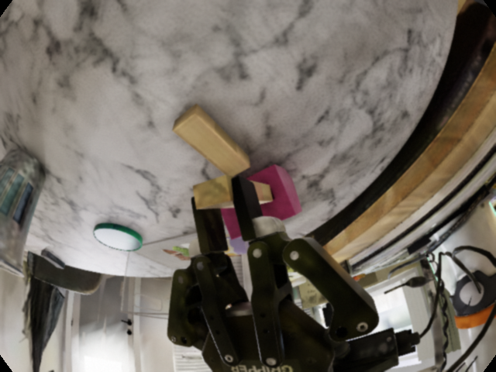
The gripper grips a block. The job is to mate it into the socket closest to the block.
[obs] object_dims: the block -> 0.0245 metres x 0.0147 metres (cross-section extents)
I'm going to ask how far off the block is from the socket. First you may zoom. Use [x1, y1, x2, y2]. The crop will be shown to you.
[210, 120, 330, 240]
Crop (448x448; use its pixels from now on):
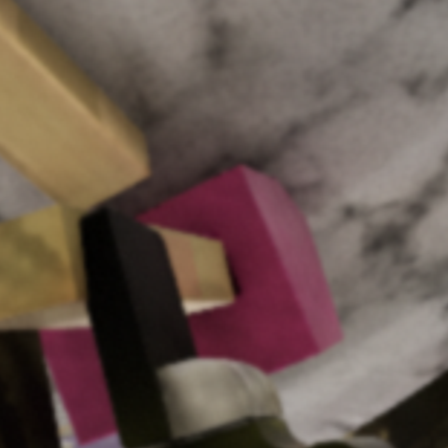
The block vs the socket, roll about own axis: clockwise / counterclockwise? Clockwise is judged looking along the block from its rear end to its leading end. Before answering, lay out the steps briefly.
Across its leading end, its midline runs from (174, 253) to (187, 313)
Matched to the socket, that would run from (170, 255) to (192, 312)
So it's rolled about 10° clockwise
Answer: clockwise
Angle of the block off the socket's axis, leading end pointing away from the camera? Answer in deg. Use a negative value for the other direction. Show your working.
If it were straight, the block would be seen about 21° from end-on
It's seen about 22° from end-on
Its rear end leans 22 - 21 = 1° farther from the camera, so its leading end points closer to the camera
Answer: -1
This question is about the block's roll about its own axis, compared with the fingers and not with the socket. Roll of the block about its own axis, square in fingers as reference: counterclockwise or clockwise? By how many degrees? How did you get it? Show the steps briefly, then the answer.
Across its leading end, its midline runs from (174, 253) to (187, 313)
Square in the fingers, that would run from (171, 254) to (191, 312)
So it's rolled about 7° clockwise
Answer: clockwise, 7°
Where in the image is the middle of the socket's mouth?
(182, 282)
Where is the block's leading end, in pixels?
(181, 283)
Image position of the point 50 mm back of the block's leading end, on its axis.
(77, 276)
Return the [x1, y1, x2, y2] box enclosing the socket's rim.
[125, 229, 242, 333]
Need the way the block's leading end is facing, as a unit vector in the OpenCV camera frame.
[0.42, 0.07, 0.91]
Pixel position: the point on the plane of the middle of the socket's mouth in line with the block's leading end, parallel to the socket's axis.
(188, 283)
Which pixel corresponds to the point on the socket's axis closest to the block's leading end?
(175, 283)
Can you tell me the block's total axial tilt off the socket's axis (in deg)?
3°
